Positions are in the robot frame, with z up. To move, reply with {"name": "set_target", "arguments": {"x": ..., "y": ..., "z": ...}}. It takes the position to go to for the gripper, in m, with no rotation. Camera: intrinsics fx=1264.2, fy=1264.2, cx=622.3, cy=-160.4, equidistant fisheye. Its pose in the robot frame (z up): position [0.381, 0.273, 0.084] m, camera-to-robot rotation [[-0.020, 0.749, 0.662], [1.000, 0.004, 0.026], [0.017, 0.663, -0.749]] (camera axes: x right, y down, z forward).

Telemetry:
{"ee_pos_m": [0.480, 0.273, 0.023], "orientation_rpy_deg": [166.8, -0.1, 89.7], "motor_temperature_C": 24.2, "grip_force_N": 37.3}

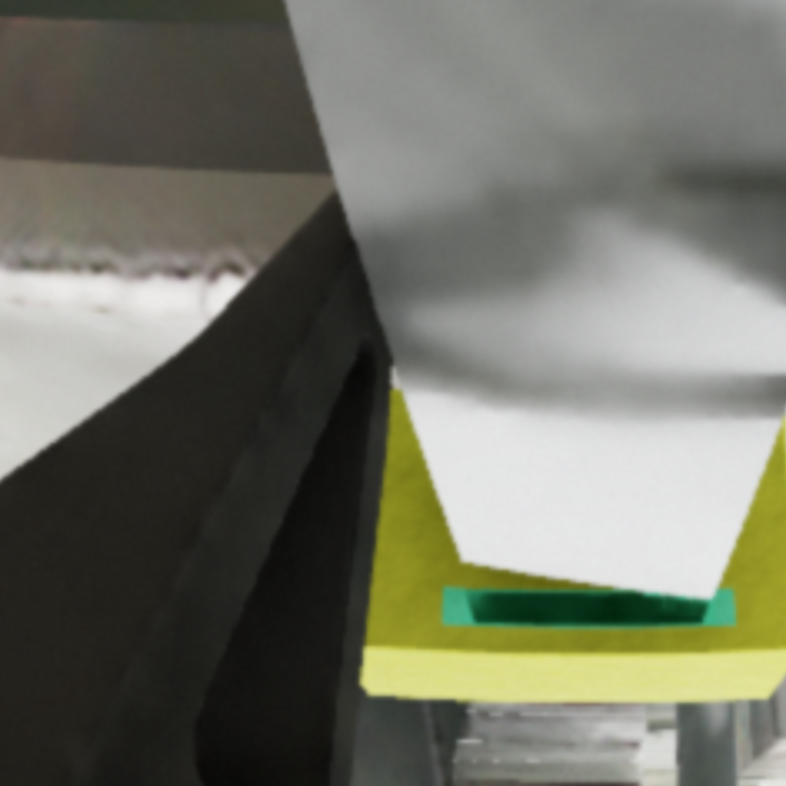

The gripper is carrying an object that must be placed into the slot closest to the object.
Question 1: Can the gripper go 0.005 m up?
{"name": "set_target", "arguments": {"x": 0.480, "y": 0.273, "z": 0.028}}

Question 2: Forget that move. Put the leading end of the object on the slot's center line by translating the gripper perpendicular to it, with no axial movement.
{"name": "set_target", "arguments": {"x": 0.480, "y": 0.273, "z": 0.027}}
